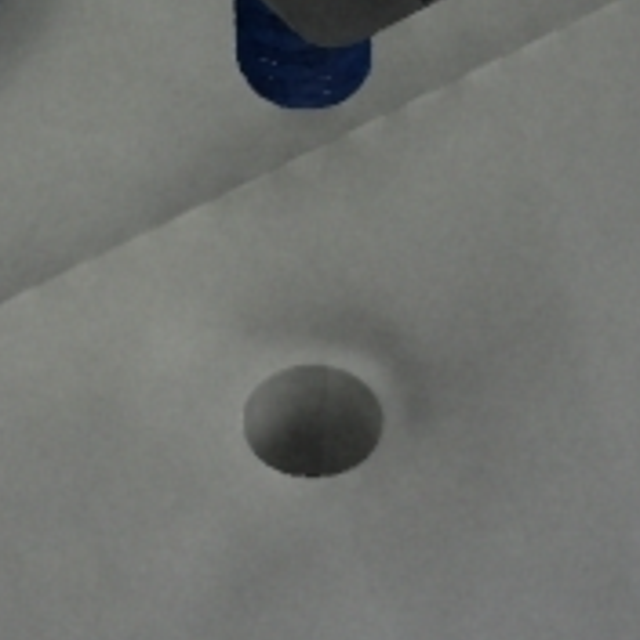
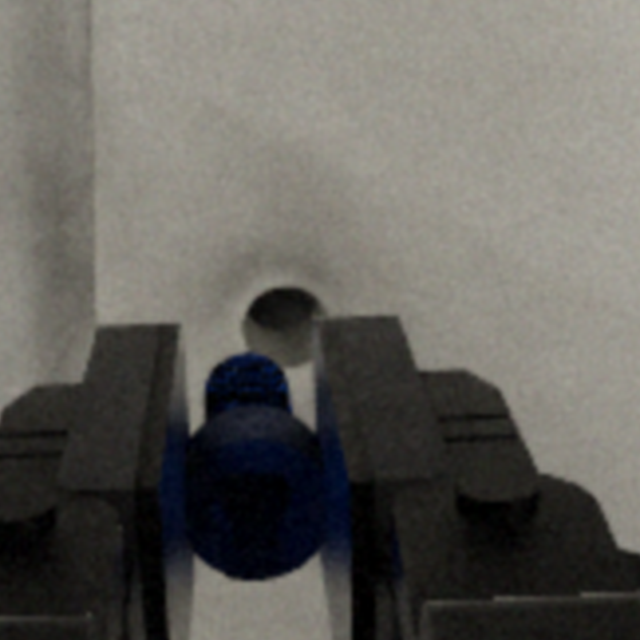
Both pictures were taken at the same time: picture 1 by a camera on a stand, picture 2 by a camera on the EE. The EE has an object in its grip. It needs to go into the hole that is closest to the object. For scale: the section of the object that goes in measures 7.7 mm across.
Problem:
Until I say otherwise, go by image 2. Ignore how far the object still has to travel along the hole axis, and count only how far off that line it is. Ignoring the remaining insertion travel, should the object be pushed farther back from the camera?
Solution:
Yes.
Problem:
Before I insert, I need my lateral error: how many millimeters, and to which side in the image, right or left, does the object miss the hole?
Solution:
4.7 mm, left
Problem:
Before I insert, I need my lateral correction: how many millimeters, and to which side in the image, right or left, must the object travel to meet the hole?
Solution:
4.7 mm, right
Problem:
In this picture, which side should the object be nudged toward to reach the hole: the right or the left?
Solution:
It should be nudged toward the right.
